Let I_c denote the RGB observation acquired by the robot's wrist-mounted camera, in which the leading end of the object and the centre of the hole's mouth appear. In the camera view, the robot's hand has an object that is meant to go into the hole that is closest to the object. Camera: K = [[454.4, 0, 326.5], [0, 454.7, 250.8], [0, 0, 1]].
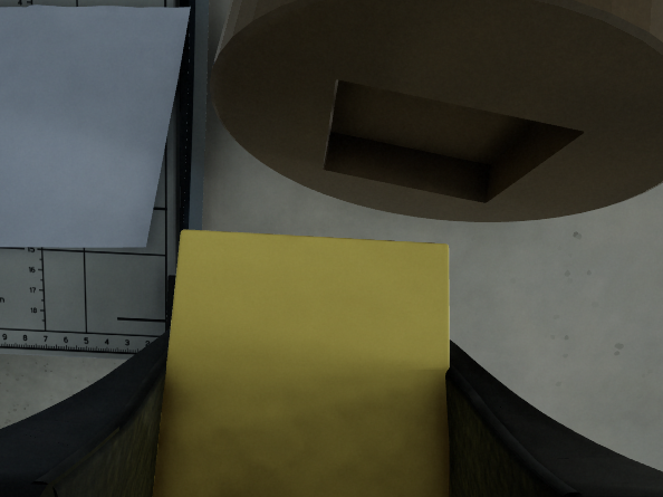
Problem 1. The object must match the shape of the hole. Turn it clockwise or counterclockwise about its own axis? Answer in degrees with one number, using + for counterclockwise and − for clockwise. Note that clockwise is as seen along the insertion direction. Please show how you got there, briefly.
Across its leading end, its midline runs from (206,251) to (417,262)
Matched to the hole, that would run from (206,251) to (417,262)
So it's rolled about 0°
Answer: 0
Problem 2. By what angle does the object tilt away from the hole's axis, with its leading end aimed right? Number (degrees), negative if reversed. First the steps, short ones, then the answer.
Leading end at (313,257)
50 mm back along its center line: (304,441)
If it were straight, that would be at (276,438)
The difference has a component of 28.1 px right
At about 3.74 px/mm, that's 28.1 / 3.74 = 7.5 mm
Its back end leans asin(7.5 / 50) = 9° that way, so its leading end points left
Answer: -9
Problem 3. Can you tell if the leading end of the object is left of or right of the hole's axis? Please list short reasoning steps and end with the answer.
Leading end at (313,257), hole at (426,154)
Gap along the axis ≈ 37.5 mm
Pushed straight in, it lands at (337,137)
Its miss has a component of 90.9 px left
Scale that way ≈ 3.32 px/mm
Offset = 90.9 / 3.32 = 27.4 mm
Answer: Left
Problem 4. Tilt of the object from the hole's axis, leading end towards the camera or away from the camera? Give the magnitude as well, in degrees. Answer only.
Towards, 1 deg
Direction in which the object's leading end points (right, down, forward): [0.04, -0.98, 0.18]
